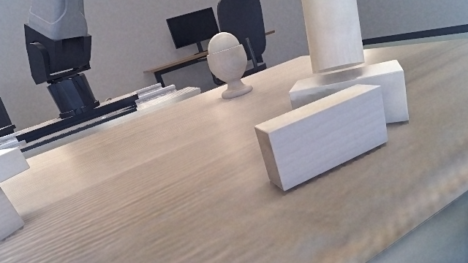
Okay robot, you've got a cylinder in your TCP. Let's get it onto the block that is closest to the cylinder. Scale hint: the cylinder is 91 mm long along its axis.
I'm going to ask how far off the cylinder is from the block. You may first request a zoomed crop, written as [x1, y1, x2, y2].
[228, 0, 468, 240]
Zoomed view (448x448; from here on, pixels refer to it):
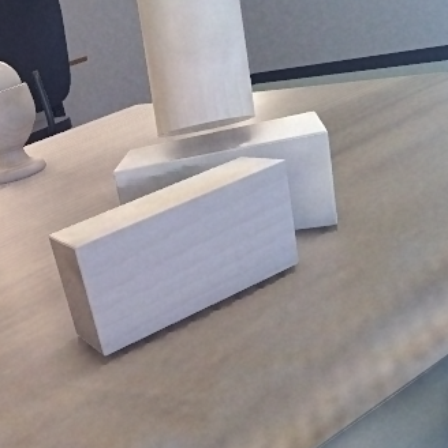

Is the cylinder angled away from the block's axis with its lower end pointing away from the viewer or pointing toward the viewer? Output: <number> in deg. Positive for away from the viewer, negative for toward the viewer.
-15

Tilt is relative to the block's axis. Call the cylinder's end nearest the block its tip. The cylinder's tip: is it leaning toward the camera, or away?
toward

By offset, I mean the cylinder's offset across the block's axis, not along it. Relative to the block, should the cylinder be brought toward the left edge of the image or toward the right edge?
It should be brought toward the right edge.

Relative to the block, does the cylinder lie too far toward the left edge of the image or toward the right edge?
It lies too far toward the left edge.

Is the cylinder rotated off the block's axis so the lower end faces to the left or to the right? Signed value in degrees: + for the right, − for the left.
-1
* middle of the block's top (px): (212, 141)
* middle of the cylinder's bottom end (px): (205, 127)
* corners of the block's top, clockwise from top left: (128, 149), (316, 109), (328, 129), (111, 171)
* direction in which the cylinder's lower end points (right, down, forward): [0.18, 0.98, 0.07]
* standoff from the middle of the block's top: 5 mm
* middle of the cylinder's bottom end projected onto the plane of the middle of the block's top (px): (207, 142)
